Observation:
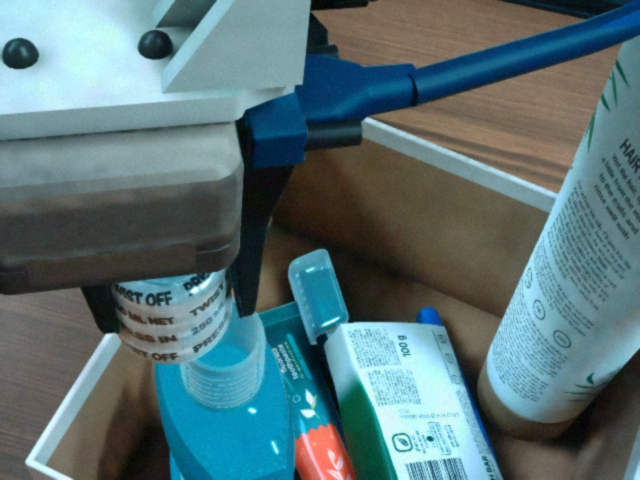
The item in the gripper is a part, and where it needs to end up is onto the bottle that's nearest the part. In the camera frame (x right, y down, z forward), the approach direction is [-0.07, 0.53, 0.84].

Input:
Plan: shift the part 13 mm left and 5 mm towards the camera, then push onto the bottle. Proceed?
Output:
Not yet. That move goes the wrong way. Move the part 13 mm right and 5 mm towards the camera. Then guide it straight on.
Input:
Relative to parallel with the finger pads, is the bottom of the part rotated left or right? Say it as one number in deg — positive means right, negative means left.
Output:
1.0
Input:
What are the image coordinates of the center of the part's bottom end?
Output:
(173, 315)
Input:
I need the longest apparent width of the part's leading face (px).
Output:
113 px
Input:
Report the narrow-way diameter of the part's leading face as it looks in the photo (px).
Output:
98 px
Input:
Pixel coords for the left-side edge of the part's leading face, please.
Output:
(115, 320)
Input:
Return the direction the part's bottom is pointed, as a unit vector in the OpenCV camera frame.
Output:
[-0.08, 0.53, 0.84]
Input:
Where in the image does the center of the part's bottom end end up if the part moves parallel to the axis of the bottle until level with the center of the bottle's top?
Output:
(173, 320)
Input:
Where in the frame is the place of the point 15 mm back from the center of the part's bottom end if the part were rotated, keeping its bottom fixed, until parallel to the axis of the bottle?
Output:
(170, 289)
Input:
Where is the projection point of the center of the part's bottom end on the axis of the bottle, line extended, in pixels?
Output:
(221, 328)
